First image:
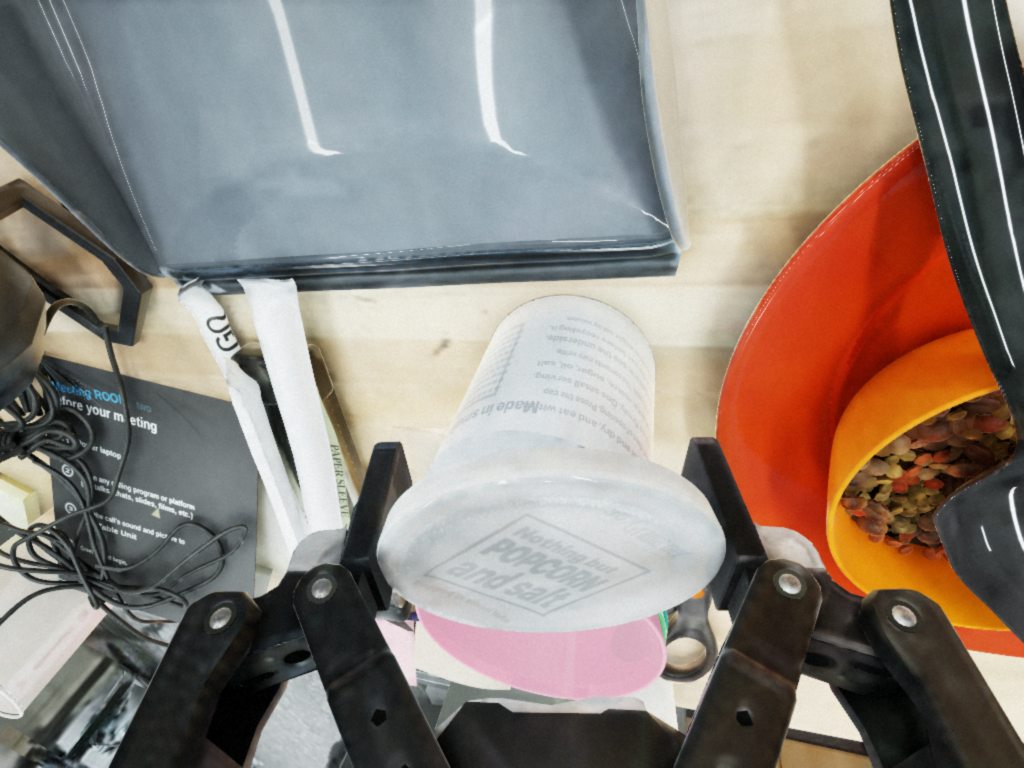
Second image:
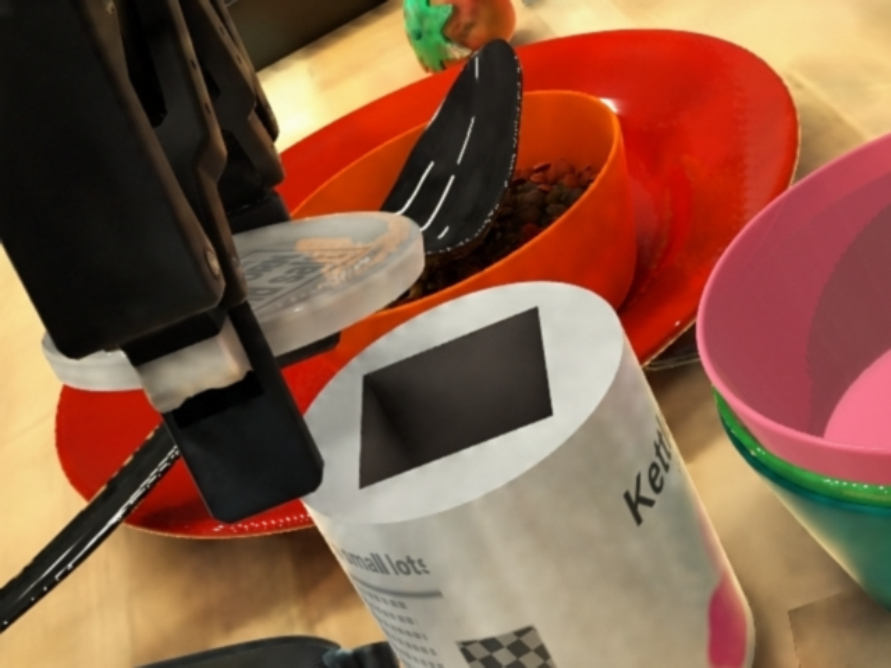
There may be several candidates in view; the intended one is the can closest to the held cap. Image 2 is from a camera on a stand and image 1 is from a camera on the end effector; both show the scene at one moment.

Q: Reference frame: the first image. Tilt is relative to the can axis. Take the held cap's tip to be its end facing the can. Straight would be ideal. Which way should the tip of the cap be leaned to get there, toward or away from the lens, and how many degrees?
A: Away from the lens, 9°
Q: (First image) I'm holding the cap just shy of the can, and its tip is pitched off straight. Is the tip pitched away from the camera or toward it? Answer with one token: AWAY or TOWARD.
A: TOWARD
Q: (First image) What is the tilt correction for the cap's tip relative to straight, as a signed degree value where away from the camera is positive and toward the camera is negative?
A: +9°
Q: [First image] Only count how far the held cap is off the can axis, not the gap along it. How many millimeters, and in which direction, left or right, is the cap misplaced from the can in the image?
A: 5.5 mm, right
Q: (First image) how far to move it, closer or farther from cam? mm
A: farther, 32.4 mm
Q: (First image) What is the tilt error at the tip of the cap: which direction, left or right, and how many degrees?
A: Left, 14°
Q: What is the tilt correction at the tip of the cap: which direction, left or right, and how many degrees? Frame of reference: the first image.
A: Right, 14°
